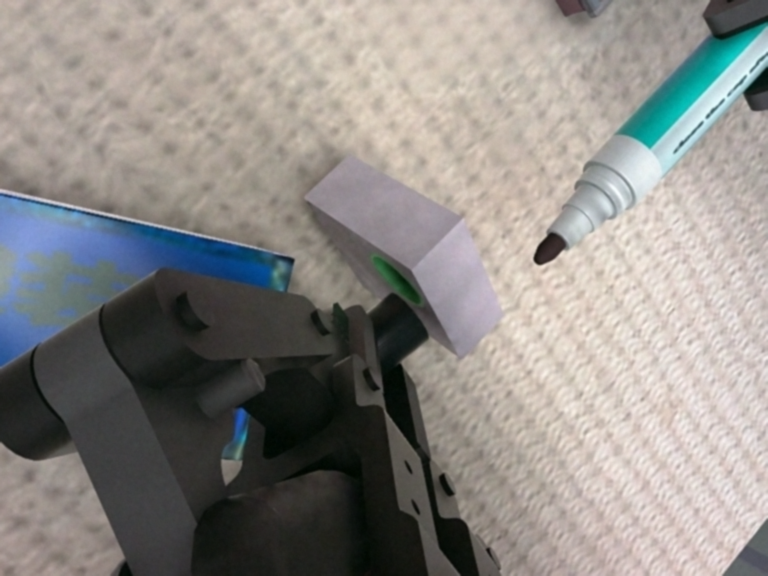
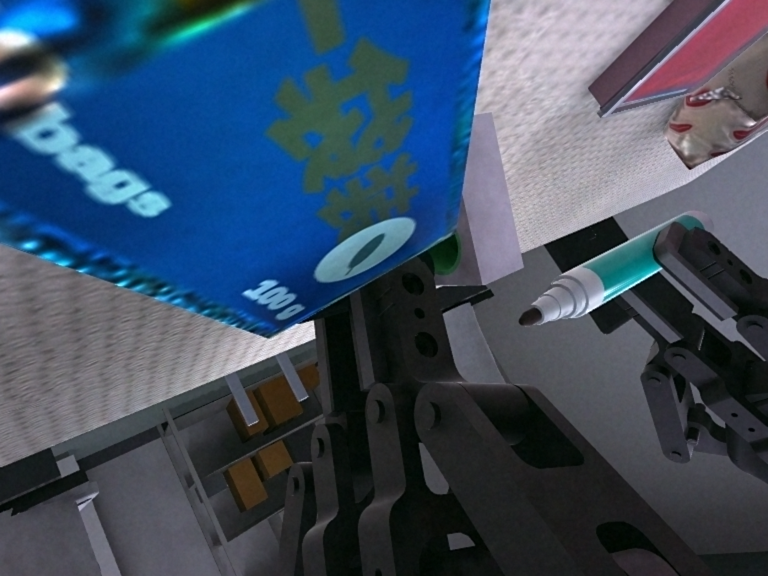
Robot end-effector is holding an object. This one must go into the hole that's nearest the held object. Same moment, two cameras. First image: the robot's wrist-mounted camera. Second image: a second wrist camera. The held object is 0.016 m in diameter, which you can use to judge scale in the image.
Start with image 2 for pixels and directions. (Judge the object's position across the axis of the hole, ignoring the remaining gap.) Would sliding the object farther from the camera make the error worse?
Yes

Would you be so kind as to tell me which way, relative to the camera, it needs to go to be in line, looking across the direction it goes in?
Toward the camera

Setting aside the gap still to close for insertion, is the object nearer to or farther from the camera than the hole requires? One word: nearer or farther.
farther

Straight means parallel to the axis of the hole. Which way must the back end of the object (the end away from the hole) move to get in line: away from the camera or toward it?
Away from the camera

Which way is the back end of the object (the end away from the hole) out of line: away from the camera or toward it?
Toward it

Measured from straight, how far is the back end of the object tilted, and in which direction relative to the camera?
5°, toward the camera

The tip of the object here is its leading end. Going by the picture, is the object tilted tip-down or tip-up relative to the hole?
tip-down

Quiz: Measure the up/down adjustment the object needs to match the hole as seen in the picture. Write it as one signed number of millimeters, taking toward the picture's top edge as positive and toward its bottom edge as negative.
+4.6 mm

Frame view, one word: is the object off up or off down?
down

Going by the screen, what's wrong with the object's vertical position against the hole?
It's low
